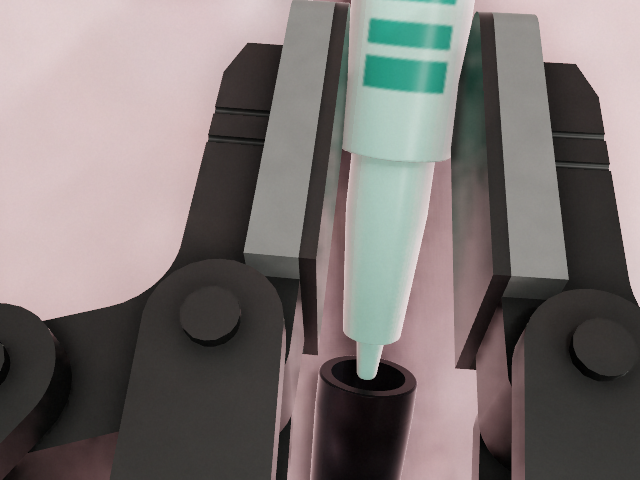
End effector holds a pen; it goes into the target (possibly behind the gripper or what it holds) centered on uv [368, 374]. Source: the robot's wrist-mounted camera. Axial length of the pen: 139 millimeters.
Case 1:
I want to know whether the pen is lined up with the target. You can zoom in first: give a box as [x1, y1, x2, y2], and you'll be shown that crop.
[240, 150, 510, 420]
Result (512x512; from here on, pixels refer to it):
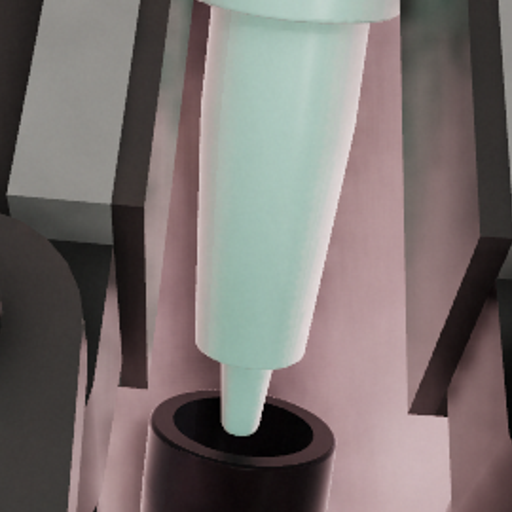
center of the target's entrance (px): (243, 425)
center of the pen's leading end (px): (238, 431)
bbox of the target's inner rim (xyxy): [173, 397, 313, 457]
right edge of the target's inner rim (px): (313, 436)
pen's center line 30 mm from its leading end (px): (281, 86)
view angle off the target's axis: 66.6°
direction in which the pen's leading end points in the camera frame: [-0.09, 0.94, 0.32]
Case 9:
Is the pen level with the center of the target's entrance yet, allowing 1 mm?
yes
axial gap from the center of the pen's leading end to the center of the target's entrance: 0.8 mm
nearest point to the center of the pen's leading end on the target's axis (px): (244, 417)
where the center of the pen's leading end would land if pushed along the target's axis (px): (237, 439)
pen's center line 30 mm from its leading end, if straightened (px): (284, 80)
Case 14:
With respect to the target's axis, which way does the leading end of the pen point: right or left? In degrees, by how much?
right, 0.3°
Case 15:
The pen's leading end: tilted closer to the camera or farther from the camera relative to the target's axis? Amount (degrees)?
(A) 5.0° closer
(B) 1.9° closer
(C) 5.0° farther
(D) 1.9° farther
C
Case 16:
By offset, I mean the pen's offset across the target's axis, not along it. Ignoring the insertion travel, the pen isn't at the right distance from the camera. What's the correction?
Move it farther from the camera.
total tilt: 5.0°
